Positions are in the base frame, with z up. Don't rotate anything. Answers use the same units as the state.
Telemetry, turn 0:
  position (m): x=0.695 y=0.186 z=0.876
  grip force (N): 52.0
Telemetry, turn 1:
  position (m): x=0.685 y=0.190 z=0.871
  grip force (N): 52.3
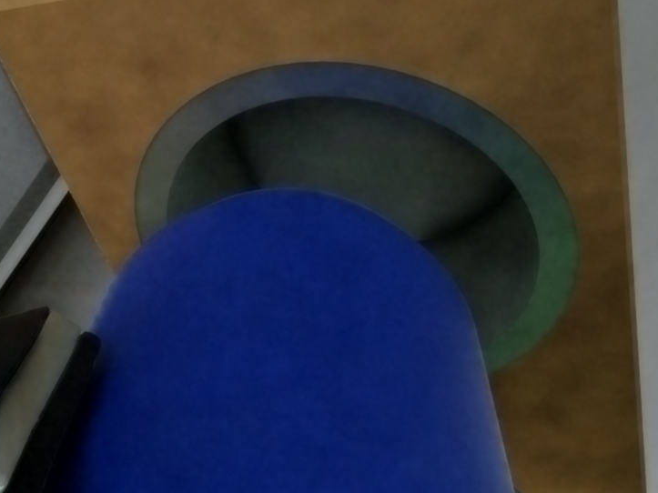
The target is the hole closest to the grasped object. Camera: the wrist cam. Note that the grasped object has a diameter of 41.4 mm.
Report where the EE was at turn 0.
x=0.695 y=0.186 z=0.876
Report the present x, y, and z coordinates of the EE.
x=0.685 y=0.190 z=0.871
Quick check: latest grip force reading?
52.3 N
